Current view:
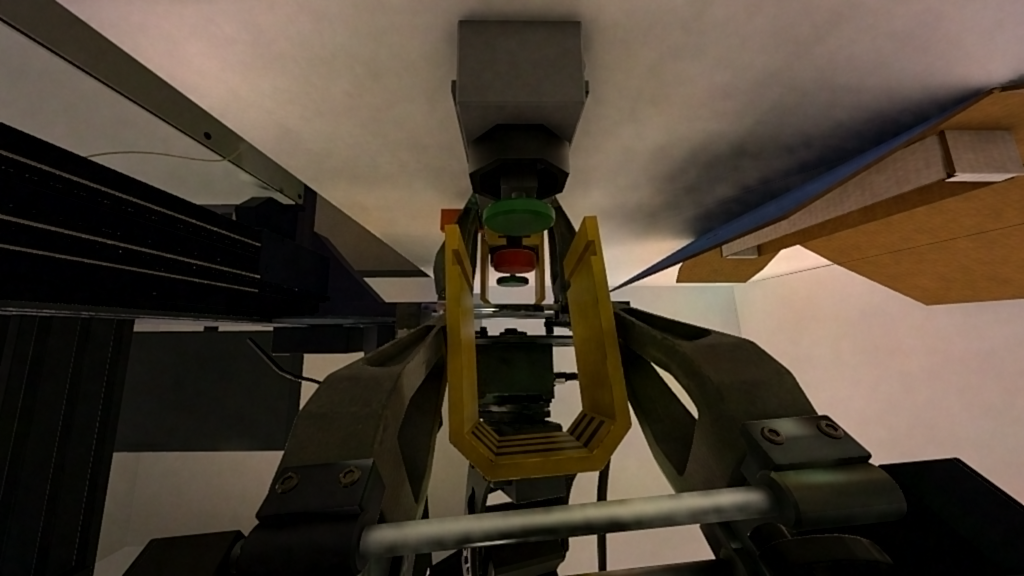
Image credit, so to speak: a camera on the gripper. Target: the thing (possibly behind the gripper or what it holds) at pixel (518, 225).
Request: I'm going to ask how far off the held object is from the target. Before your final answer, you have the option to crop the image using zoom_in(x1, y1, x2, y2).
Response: zoom_in(340, 150, 730, 540)
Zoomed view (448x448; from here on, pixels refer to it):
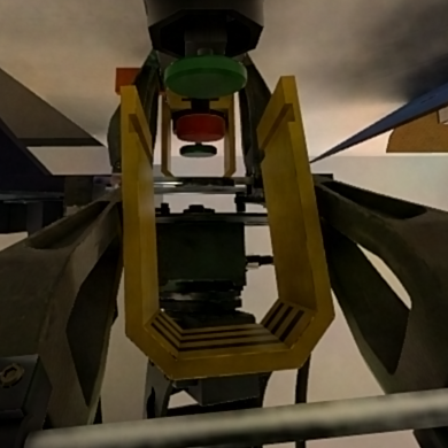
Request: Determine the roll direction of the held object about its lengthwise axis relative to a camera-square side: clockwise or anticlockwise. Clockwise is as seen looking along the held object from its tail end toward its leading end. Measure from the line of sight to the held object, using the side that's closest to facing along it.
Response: clockwise
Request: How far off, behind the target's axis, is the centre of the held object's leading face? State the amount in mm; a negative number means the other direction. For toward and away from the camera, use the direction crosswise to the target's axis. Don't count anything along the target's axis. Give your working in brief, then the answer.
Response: Leading end at [205, 110], target at [205, 87]
Gap along the axis ≈ 8.5 mm
Pushed straight on, it lands at [205, 90]
Its miss has a component of 3.2 px away from the viewer
Scale that way ≈ 0.84 px/mm
Offset = 3.2 / 0.84 = 3.8 mm
Final answer: 3.8
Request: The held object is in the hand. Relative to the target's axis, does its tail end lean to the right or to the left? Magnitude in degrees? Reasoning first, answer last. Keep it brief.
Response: Leading end at [205, 110]
50 mm back along its center line: [217, 237]
If it were straight, that would be at [207, 238]
The difference has a component of 9.8 px to the right
At about 2.7 px/mm, that's 9.8 / 2.7 = 3.6 mm
Its tail end leans asin(3.6 / 50) = 4° that way, so its leading end points to the left
Final answer: right, 4 degrees
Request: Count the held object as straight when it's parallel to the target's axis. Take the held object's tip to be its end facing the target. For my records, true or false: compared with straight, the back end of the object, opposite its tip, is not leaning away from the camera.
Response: True
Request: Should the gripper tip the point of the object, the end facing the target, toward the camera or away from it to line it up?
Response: Toward the camera
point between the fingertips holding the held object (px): [213, 200]
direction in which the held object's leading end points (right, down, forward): [-0.08, -0.96, 0.28]
